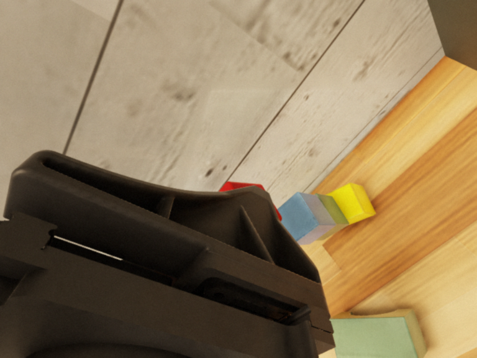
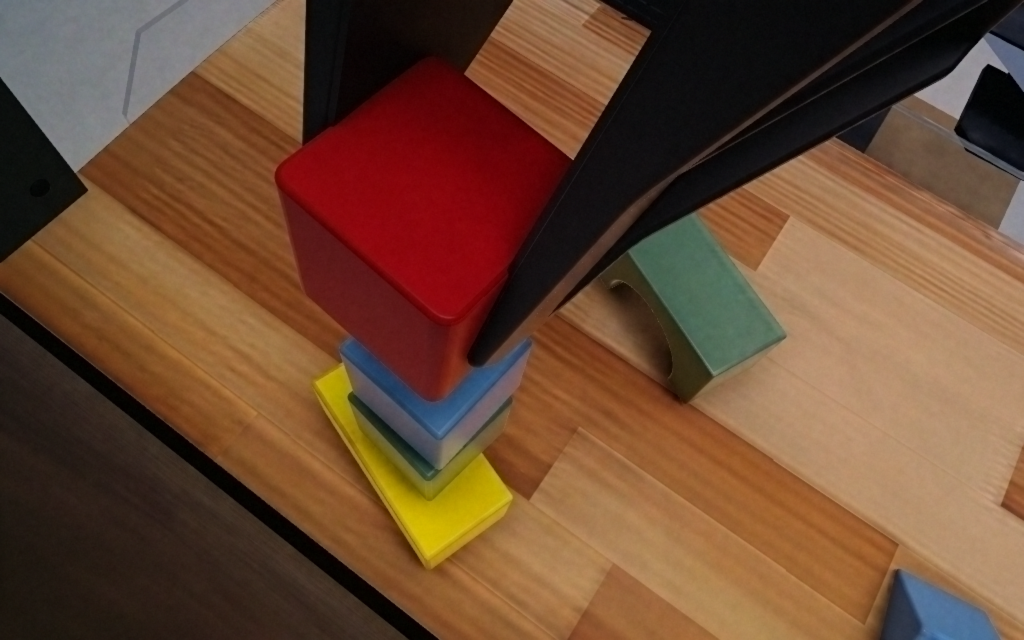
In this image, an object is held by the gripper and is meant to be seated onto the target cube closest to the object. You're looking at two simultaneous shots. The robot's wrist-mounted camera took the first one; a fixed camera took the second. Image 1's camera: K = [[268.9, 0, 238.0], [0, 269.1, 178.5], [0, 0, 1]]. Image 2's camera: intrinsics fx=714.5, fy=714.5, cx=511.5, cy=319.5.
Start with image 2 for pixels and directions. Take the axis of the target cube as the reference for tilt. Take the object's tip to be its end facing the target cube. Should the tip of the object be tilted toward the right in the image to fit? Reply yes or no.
yes
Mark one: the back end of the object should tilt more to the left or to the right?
left
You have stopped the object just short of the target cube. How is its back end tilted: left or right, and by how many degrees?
Right, 4°
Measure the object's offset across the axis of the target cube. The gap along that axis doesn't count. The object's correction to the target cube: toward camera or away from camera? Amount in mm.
Away from camera, 4.4 mm.
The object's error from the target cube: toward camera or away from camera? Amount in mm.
Toward camera, 4.4 mm.
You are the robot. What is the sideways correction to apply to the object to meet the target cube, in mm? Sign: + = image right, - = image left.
+1.3 mm
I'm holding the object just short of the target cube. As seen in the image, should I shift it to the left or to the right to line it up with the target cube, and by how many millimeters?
To the right, 1.3 mm
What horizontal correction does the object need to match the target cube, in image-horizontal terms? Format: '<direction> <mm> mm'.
right 1.3 mm
